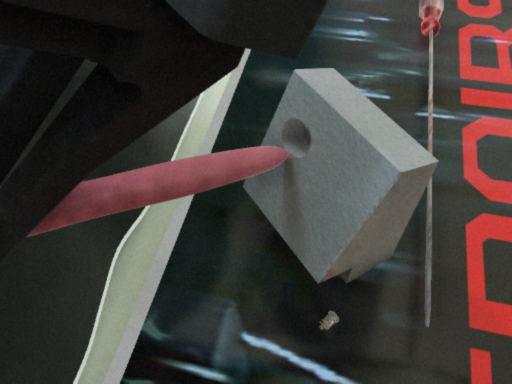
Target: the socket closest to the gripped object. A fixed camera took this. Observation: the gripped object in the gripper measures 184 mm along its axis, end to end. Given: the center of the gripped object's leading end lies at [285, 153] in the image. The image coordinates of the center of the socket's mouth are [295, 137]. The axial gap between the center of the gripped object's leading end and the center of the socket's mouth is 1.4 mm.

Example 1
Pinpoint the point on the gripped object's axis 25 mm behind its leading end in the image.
[229, 166]
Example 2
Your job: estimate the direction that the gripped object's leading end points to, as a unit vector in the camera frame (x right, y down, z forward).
[0.79, -0.23, 0.57]
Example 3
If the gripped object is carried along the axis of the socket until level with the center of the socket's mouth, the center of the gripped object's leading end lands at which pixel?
[288, 152]
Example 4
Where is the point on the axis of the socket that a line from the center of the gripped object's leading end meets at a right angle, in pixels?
[293, 138]
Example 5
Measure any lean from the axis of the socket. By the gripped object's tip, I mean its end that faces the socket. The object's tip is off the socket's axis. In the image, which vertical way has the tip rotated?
Up
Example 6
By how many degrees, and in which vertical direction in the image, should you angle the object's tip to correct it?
2° down
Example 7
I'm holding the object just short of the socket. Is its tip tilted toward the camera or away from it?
Toward the camera.
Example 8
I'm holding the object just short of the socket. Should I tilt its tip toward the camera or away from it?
Away from the camera.
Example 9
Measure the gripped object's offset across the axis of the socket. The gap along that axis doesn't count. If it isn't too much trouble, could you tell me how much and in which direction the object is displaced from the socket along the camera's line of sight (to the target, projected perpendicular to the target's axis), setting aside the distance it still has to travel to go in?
5.1 mm away from the camera
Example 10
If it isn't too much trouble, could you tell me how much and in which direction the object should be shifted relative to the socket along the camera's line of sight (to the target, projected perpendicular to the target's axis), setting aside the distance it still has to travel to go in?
5.1 mm toward the camera
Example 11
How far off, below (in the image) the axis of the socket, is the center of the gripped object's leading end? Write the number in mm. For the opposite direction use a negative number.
+4.8
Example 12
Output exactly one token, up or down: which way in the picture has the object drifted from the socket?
down
